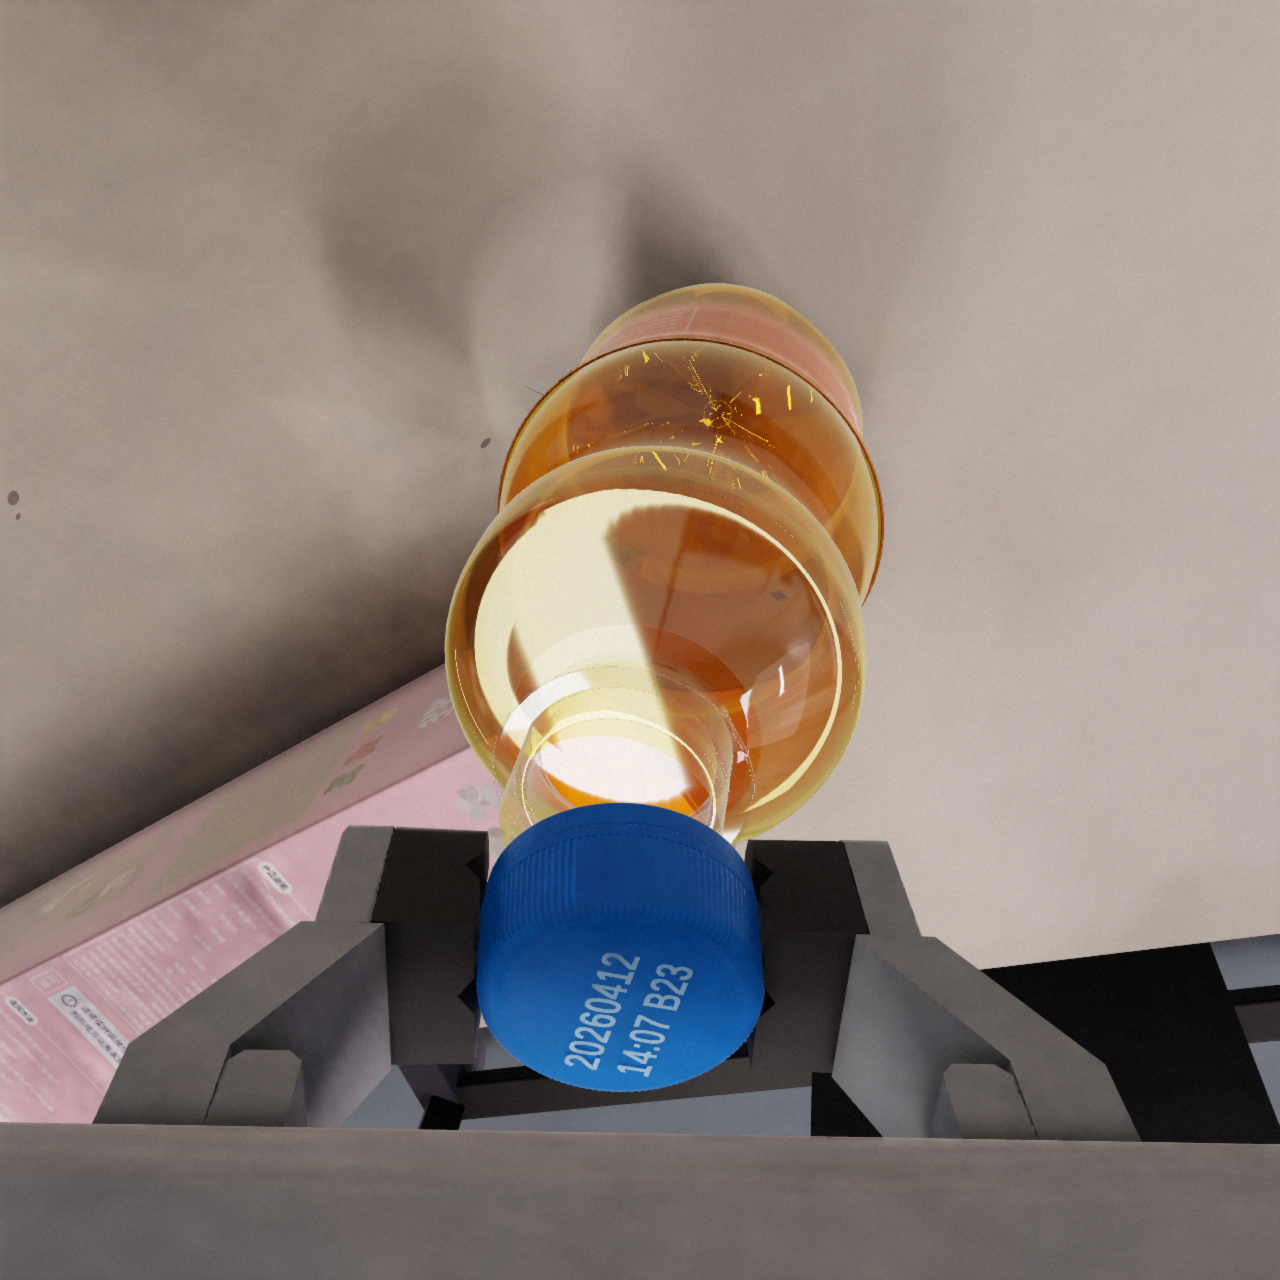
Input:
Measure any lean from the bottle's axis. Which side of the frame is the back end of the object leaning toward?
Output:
Right
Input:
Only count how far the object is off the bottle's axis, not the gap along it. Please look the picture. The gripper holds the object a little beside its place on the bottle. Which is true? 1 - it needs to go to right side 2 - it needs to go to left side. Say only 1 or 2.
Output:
2
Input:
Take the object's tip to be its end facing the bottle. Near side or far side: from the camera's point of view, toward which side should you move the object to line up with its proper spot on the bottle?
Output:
Far side
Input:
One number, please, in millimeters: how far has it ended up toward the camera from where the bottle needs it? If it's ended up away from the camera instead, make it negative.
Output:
+1 mm
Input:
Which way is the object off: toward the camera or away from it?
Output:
Toward the camera, 1 mm.
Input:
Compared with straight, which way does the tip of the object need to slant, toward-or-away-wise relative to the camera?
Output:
Away from the camera
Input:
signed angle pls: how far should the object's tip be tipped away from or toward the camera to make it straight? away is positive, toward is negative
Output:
+4°
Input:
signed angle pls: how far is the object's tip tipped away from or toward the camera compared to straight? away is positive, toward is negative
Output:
-4°
